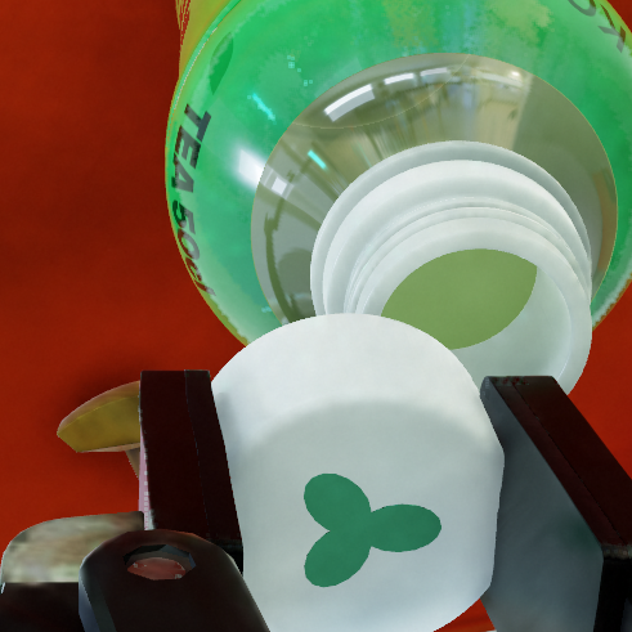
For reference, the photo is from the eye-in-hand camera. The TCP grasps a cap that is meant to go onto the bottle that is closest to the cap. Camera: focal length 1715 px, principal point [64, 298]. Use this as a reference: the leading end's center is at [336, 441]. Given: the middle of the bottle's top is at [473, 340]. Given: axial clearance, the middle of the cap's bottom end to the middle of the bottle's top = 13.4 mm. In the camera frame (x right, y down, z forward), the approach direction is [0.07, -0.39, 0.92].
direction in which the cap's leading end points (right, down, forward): [0.00, -0.44, 0.90]
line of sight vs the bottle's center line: 26 deg
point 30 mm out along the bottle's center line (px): [523, 473]
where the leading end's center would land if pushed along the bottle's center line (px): [326, 384]
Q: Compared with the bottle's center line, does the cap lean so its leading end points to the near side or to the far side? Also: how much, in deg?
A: near side, 4 deg
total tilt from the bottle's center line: 5 deg
